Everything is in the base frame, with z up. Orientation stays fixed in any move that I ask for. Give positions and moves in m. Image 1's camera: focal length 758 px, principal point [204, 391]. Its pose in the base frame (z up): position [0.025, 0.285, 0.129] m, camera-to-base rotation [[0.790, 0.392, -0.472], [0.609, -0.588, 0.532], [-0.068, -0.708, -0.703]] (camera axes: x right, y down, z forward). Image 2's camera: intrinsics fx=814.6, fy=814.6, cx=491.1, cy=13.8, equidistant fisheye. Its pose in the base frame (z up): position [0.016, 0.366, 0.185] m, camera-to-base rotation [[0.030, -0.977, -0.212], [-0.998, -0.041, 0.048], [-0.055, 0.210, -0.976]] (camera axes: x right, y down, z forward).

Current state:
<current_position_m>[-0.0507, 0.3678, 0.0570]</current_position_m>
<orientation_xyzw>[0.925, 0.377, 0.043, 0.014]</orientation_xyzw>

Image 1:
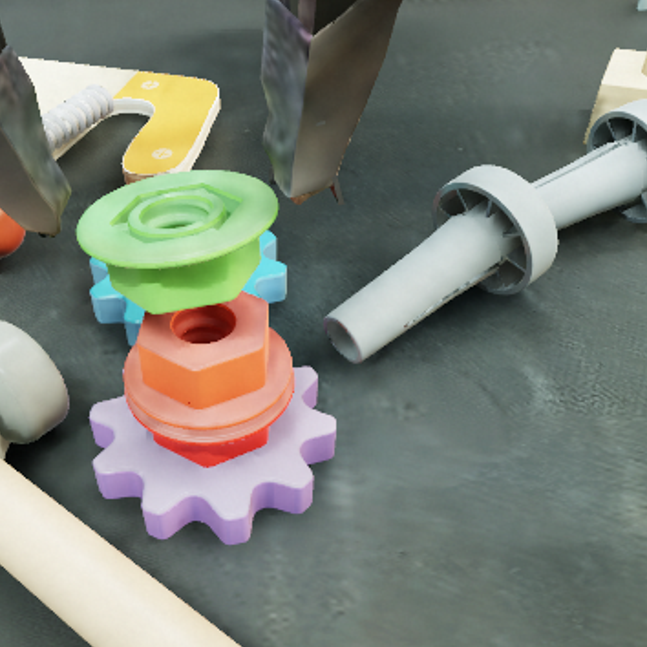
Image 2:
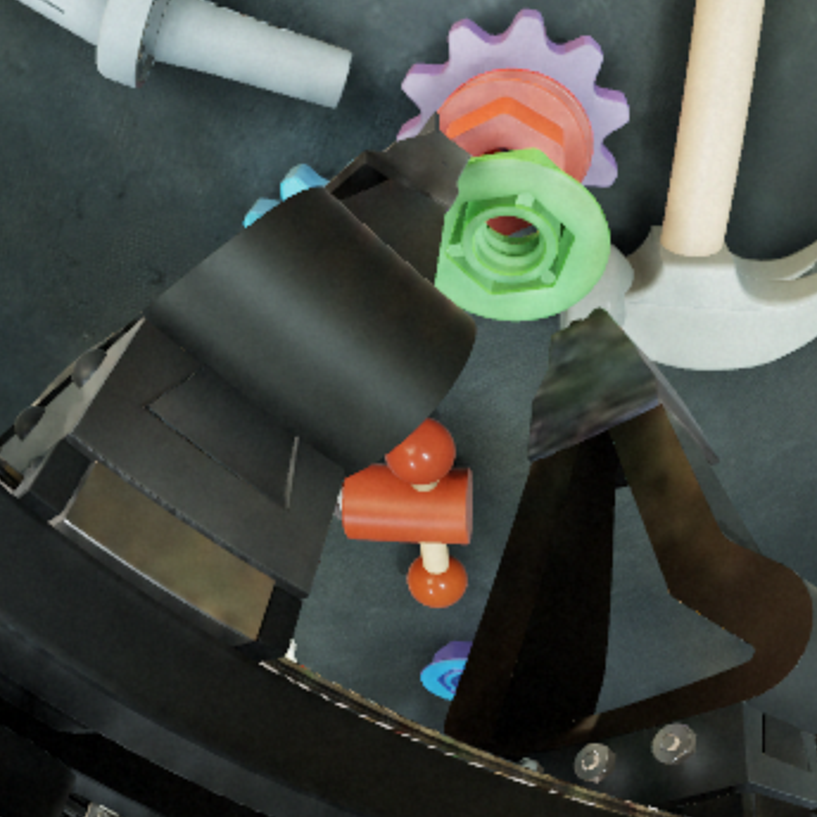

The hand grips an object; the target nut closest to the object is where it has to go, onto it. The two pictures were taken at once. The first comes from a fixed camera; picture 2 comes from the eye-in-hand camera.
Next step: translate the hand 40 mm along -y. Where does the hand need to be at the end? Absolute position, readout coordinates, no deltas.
[-0.0507, 0.3278, 0.0570]

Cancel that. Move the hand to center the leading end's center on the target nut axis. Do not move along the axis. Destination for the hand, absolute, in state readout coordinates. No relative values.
[-0.0502, 0.3708, 0.0570]

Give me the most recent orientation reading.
[0.925, 0.377, 0.043, 0.014]
